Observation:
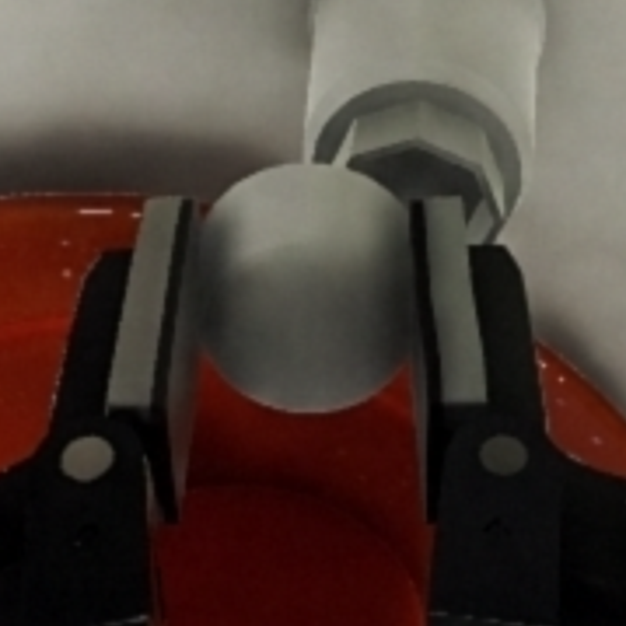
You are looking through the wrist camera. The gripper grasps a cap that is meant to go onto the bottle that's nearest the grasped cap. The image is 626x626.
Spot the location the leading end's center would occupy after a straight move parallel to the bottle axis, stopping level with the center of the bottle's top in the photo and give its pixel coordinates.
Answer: (317, 220)
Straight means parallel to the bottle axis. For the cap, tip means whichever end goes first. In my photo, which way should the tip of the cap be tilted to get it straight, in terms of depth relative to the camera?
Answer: Toward the camera
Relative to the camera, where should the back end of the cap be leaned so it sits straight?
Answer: Away from the camera
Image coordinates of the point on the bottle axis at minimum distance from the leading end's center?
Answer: (409, 261)
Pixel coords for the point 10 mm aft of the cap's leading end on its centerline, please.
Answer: (307, 307)
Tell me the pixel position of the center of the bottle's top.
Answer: (412, 216)
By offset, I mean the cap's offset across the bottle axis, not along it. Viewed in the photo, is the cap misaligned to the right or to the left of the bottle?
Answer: Left
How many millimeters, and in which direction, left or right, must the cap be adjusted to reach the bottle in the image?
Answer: 13.8 mm, right
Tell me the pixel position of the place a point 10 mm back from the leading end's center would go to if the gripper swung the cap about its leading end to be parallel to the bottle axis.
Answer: (301, 309)
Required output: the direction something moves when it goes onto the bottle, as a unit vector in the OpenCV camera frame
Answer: [0.12, -0.39, 0.91]
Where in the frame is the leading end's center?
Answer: (309, 264)
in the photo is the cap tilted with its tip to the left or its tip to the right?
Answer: left
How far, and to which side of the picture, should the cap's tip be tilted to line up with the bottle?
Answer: 4.7° to the right
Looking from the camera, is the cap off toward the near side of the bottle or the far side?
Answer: Far side
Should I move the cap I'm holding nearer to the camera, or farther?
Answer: I should move it nearer.
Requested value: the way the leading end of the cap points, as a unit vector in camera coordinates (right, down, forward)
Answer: [0.04, -0.35, 0.93]
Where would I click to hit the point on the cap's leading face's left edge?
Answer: (194, 253)
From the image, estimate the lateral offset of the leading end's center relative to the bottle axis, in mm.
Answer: 14.1
